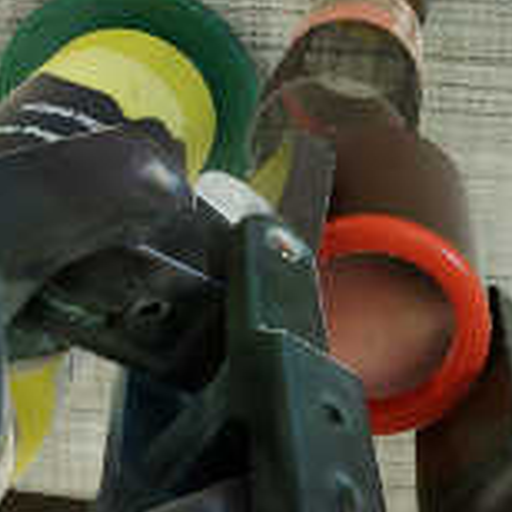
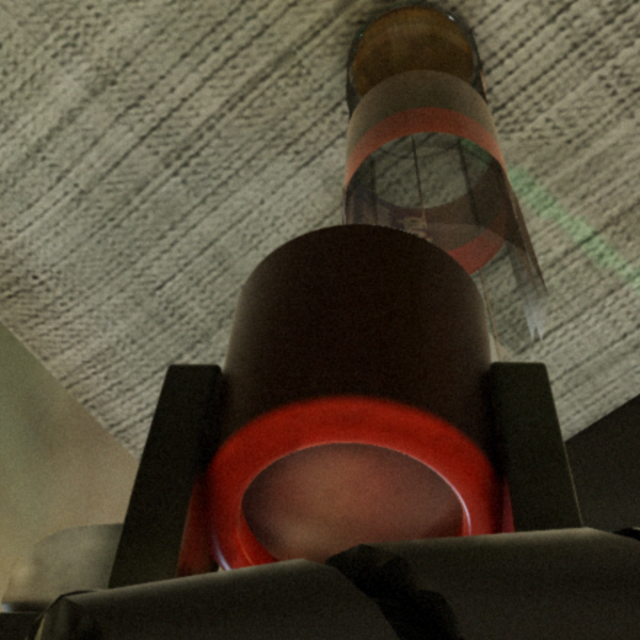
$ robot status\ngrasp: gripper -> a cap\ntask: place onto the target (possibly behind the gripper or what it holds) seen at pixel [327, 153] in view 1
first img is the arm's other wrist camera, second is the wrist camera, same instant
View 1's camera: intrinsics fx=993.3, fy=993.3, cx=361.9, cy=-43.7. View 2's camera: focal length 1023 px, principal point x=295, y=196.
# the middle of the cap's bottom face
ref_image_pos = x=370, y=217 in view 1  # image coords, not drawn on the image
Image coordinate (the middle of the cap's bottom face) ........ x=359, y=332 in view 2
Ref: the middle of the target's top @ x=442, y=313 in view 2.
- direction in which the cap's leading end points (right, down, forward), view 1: [0.05, -0.22, 0.97]
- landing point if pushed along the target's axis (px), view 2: x=359, y=308
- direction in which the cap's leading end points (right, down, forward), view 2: [0.06, -0.50, 0.87]
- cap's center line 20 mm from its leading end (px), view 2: x=358, y=422
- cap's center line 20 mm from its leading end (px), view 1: x=364, y=273
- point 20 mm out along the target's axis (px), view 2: x=454, y=392
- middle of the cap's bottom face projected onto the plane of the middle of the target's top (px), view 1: x=373, y=200
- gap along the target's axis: 6.5 mm
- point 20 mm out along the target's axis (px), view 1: x=311, y=203

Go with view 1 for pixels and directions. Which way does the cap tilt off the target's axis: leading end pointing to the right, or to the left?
left

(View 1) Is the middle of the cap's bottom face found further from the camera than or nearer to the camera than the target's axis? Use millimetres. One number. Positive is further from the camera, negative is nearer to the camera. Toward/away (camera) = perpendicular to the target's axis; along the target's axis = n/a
+7.3

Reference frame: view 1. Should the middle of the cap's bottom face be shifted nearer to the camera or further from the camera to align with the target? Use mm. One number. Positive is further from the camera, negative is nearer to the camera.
-7.3

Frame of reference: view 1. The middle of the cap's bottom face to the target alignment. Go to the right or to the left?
left

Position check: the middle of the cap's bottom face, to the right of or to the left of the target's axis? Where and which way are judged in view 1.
right

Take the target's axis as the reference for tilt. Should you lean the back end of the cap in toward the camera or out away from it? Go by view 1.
away

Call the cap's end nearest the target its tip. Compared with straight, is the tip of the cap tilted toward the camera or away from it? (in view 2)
The tip is tilted 3° toward the camera.

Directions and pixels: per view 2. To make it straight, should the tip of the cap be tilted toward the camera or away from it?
The tip should be tilted 3° away from the camera.

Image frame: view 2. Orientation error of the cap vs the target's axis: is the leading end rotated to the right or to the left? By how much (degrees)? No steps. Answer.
right, 1°
